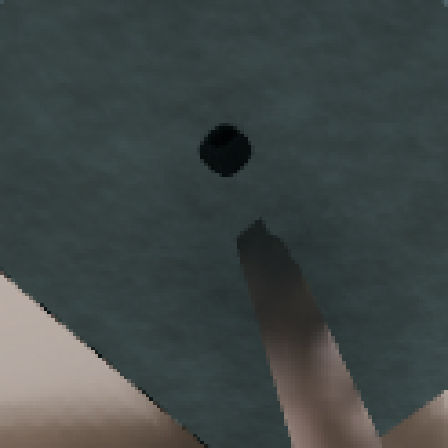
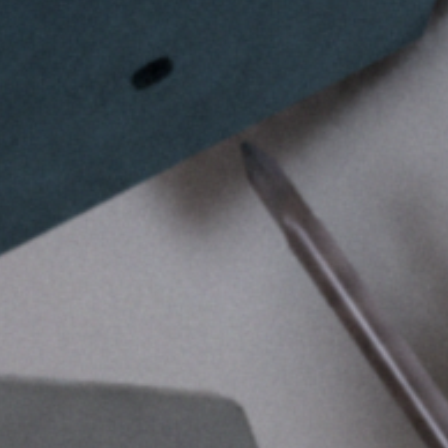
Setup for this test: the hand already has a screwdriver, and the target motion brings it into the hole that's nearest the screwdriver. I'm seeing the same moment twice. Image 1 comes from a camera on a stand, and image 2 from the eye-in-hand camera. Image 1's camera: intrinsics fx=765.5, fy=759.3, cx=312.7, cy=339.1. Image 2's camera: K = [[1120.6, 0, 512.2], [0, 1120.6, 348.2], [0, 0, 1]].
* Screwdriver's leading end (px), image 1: [254, 226]
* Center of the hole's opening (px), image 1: [225, 151]
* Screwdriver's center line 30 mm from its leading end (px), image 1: [309, 373]
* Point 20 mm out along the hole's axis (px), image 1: [243, 211]
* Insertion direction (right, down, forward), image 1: [-0.18, -0.49, 0.85]
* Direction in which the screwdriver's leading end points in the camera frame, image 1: [-0.19, -0.47, 0.86]
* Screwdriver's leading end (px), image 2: [242, 143]
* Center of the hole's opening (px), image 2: [152, 73]
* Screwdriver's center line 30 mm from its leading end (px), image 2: [382, 343]
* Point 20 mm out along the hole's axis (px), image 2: [245, 208]
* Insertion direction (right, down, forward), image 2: [-0.57, -0.82, 0.07]
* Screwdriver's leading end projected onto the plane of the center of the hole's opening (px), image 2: [186, 63]
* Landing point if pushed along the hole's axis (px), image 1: [242, 189]
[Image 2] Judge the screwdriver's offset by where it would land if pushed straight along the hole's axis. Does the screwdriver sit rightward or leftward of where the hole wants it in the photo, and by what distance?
Rightward, 4.2 mm
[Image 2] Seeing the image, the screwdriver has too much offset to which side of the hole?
The right
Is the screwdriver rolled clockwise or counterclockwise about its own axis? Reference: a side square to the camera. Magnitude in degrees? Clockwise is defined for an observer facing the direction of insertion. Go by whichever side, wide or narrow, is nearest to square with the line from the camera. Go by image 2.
Can't tell exactly from this view: probably between 22° clockwise and 7° counterclockwise. I'd look again from closer, or from another side.
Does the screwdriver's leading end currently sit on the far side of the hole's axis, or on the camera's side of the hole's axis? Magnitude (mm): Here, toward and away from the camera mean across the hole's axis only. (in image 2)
Far side, 2.6 mm
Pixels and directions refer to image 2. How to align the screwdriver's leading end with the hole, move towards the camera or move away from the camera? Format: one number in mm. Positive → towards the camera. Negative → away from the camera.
+2.6
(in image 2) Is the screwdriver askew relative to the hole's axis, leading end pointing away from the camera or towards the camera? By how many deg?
Away, 1°
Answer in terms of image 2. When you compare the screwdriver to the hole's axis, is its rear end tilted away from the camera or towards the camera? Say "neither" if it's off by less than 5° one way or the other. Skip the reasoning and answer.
neither
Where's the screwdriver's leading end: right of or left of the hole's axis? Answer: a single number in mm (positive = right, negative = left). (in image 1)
+0.5
